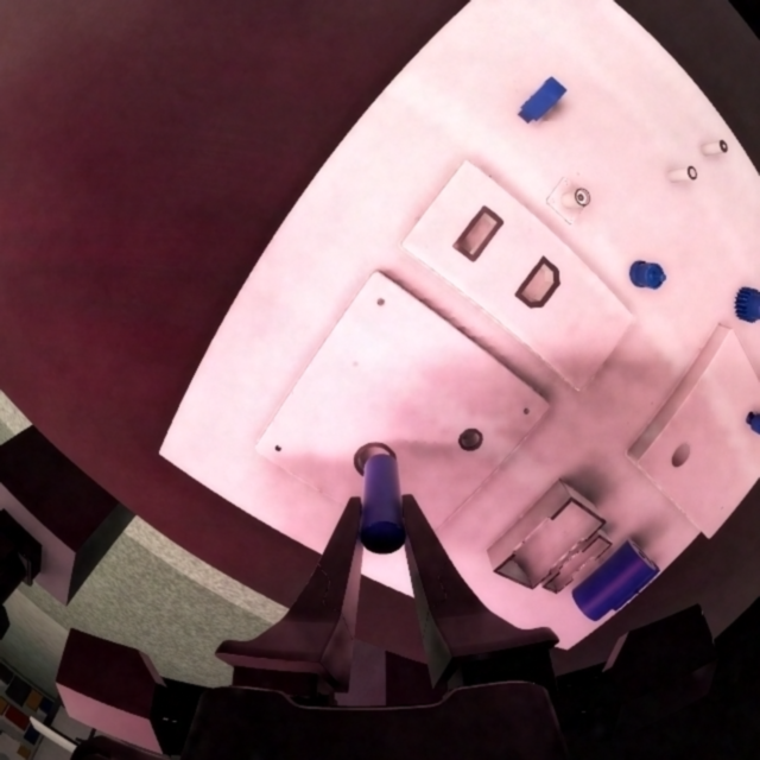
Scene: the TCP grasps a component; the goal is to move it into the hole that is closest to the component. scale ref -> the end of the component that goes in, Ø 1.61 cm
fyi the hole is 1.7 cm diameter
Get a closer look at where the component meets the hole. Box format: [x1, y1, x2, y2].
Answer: [310, 350, 490, 530]
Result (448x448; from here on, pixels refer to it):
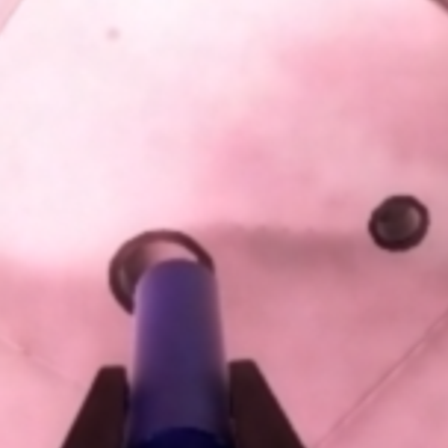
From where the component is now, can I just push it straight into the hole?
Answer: No. Shift the component 3 mm left and 6 mm to the far side. Then guide it straight in.
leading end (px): (178, 295)
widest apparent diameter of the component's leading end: 86 px
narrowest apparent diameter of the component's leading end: 73 px
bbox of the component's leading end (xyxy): [135, 257, 221, 331]
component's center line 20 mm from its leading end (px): (179, 355)
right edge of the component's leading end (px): (221, 295)
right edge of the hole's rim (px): (203, 278)
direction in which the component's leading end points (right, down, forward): [0.00, -0.30, 0.95]
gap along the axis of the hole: 17 mm
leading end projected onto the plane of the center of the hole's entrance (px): (178, 251)
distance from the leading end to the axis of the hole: 7 mm
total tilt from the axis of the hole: 1°
